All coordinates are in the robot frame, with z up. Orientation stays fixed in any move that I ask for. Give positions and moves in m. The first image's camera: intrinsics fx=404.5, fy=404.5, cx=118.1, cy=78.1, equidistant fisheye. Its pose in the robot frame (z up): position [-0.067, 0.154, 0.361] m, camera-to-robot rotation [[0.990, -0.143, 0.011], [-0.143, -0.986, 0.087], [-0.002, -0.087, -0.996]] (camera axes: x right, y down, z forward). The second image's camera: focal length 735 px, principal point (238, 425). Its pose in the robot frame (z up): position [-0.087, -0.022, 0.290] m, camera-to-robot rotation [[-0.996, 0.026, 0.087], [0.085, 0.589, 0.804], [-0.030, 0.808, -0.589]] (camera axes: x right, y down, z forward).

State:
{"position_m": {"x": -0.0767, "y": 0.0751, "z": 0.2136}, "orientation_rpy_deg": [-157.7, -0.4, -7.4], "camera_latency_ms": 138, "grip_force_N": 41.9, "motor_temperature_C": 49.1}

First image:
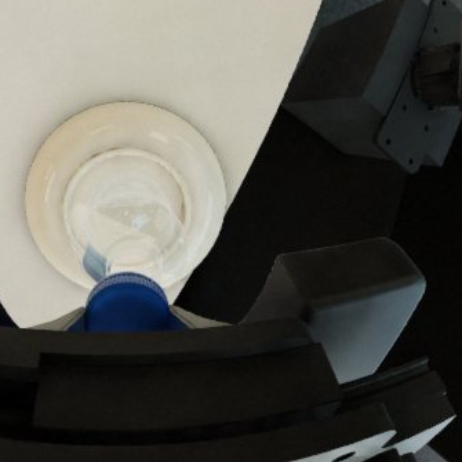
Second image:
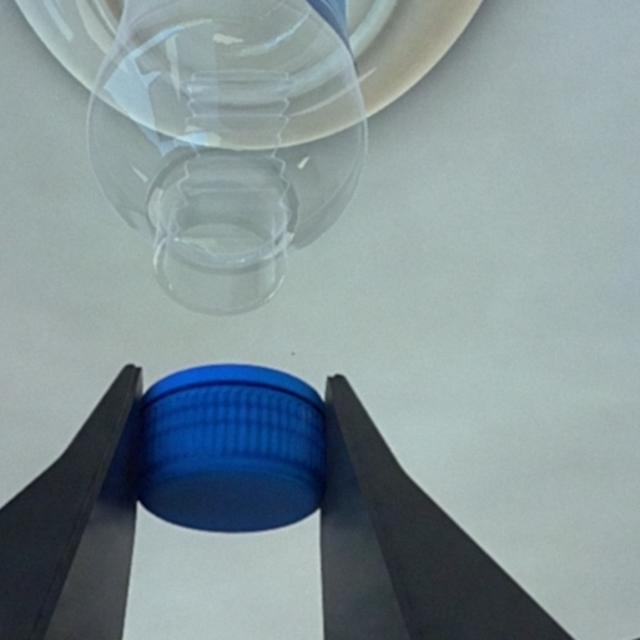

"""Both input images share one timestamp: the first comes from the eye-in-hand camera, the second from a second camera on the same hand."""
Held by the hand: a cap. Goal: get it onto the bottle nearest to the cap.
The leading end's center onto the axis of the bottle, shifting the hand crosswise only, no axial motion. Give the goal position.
{"x": -0.0730, "y": 0.0737, "z": 0.2136}
